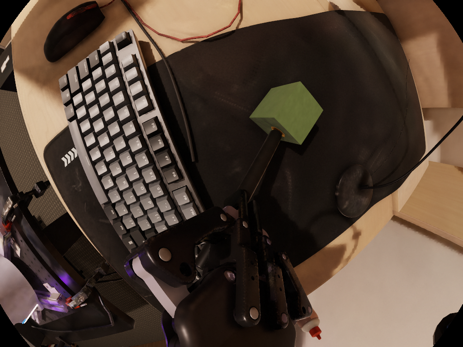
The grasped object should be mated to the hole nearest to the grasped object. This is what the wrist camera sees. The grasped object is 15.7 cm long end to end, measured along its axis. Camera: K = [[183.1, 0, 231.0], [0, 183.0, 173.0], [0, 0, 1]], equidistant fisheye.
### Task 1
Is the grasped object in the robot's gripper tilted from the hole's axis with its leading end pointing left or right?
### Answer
left
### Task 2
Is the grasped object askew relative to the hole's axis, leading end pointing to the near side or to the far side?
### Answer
far side
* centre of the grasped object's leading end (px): [276, 133]
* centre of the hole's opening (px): [278, 131]
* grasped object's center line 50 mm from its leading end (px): [258, 167]
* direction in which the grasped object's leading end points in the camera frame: [0.48, -0.78, 0.39]
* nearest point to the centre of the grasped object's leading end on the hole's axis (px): [276, 134]
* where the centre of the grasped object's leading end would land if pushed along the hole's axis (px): [278, 131]
